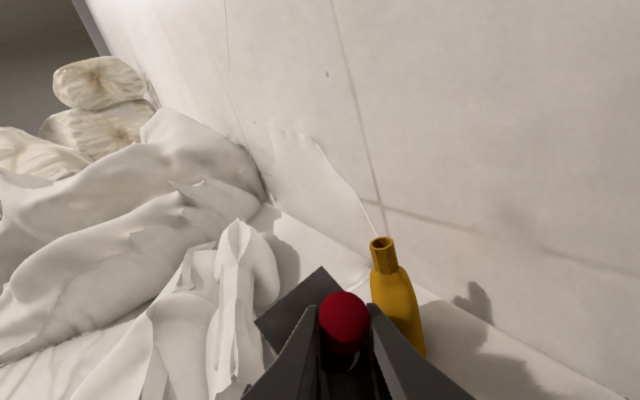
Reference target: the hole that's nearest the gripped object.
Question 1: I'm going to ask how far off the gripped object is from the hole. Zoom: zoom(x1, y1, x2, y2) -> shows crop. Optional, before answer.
zoom(270, 260, 410, 400)
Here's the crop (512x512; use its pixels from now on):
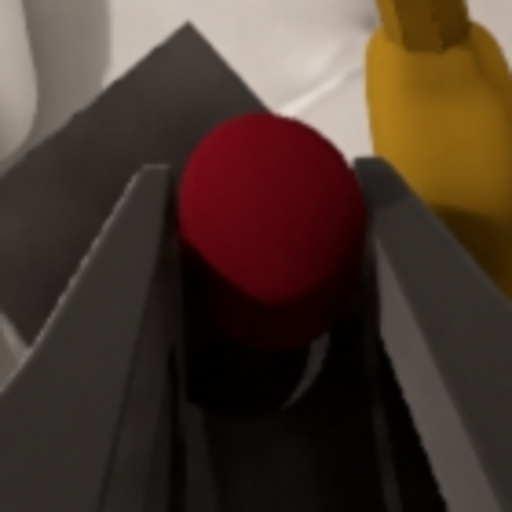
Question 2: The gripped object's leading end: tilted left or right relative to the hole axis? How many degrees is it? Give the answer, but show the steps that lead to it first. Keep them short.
Leading end at [267, 250]
20 mm back along its center line: [289, 213]
If it were straight, that would be at [291, 206]
The difference has a component of 2.1 px left
At about 11.89 px/mm, that's 2.1 / 11.89 = 0.2 mm
Its rear end leans asin(0.2 / 20) = 1° that way, so its leading end points right
So: right, 1°
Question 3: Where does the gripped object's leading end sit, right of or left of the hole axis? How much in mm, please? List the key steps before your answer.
Leading end at [267, 250], hole at [231, 307]
Gap along the axis ≈ 3.3 mm
Pushed straight in, it lands at [263, 256]
Its miss has a component of 34.1 px right
Scale that way ≈ 9.92 px/mm
Offset = 34.1 / 9.92 = 3.4 mm
So: right, 3.4 mm
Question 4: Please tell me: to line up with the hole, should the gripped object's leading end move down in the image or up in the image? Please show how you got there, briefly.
Leading end at [267, 250], hole at [231, 307]
Gap along the axis ≈ 3.3 mm
Pushed straight in, it lands at [263, 256]
Its miss has a component of 51.0 px up in the image
Scale that way ≈ 10.83 px/mm
Offset = 51.0 / 10.83 = 4.7 mm
So: down
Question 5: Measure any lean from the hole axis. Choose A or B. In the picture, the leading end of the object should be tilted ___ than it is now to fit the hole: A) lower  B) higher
A
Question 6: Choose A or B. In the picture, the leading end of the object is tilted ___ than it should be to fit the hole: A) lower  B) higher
B
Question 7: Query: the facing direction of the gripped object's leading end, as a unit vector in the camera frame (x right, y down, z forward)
[-0.03, 0.52, 0.85]
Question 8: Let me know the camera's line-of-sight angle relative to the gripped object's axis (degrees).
10°
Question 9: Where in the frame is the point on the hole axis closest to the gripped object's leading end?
[233, 302]
